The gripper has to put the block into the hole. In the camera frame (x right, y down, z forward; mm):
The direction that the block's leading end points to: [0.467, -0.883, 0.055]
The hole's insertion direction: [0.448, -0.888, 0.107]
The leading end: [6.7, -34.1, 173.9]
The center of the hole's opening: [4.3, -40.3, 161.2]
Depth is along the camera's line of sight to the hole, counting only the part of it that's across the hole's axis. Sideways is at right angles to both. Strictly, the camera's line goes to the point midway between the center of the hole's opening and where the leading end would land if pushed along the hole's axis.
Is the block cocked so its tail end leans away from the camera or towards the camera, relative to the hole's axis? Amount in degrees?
3 degrees away
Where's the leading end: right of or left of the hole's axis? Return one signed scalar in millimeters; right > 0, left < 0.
5.9
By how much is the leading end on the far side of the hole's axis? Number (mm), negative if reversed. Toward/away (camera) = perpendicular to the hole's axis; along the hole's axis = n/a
12.7
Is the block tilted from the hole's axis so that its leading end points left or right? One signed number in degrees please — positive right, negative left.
1
